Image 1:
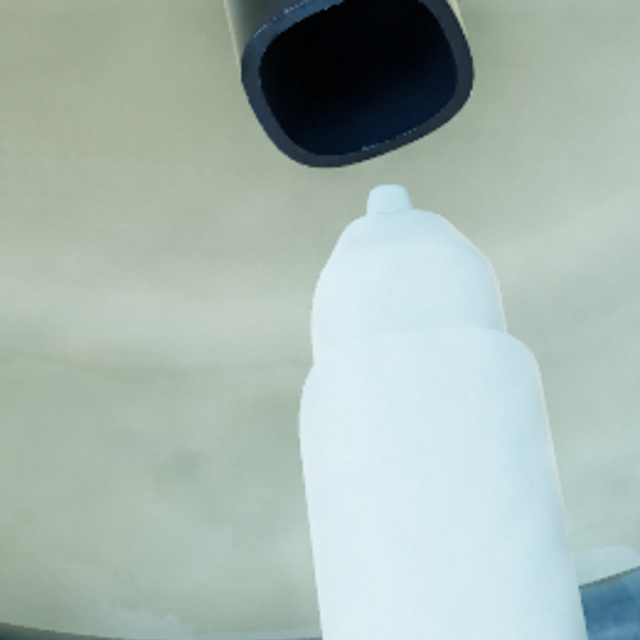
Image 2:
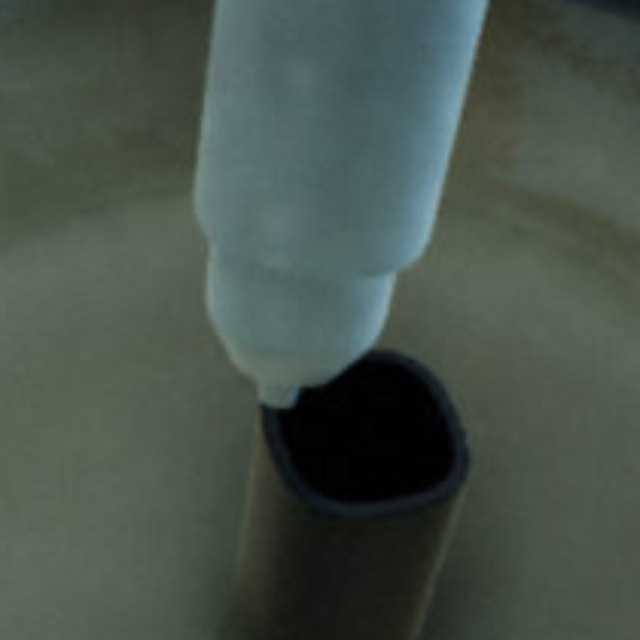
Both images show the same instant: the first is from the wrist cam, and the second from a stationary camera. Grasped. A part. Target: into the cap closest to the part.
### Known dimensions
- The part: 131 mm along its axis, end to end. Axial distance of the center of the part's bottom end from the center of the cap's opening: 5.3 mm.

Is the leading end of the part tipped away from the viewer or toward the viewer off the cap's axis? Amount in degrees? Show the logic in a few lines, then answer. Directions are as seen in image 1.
If it were straight, the part would be seen about 43° from end-on
It's seen about 41° from end-on
Its back end leans 43 - 41 = 2° toward the viewer, so its leading end points away from the viewer
=> Away, 2 degrees

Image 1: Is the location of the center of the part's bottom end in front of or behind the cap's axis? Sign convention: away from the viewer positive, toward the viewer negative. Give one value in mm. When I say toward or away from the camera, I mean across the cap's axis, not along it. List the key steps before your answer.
Image 1: leading end at (386, 194), cap at (358, 75)
Image 2: leading end at (276, 398), cap at (364, 430)
Let g be the gap along the axis, d the offset away from image 1's camera, and s the offset to the right in image 1
s ≈ -0.3 mm
In image 1 it looks 9.8 mm out along the axis: 0.65 g + 0.76 d = 9.8
In image 2 it looks 0.8 mm out along the axis: 0.57 g - 0.29 d - 0.77 s = 0.8
Solving: g = 5.3 mm, d = 8.4 mm
=> +8.4

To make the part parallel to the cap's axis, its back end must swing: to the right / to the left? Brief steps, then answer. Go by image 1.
Leading end at (386, 194)
30 mm back along its center line: (426, 460)
If it were straight, that would be at (459, 463)
The difference has a component of 30.8 px to the left
At about 13.55 px/mm, that's 30.8 / 13.55 = 2.3 mm
Its back end leans asin(2.3 / 30) = 4° that way, so its leading end points to the right
=> Right
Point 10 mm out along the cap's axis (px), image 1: (380, 157)
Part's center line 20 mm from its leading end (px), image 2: (304, 238)
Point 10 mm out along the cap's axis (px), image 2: (378, 364)
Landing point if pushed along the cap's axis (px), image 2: (272, 432)
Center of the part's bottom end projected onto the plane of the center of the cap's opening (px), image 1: (375, 151)

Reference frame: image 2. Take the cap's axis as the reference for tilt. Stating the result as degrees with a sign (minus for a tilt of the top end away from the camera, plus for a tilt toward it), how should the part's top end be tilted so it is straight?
+5°

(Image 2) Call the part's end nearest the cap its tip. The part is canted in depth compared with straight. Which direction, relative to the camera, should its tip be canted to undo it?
Away from the camera

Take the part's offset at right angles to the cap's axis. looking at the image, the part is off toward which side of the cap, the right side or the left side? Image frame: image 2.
the left side
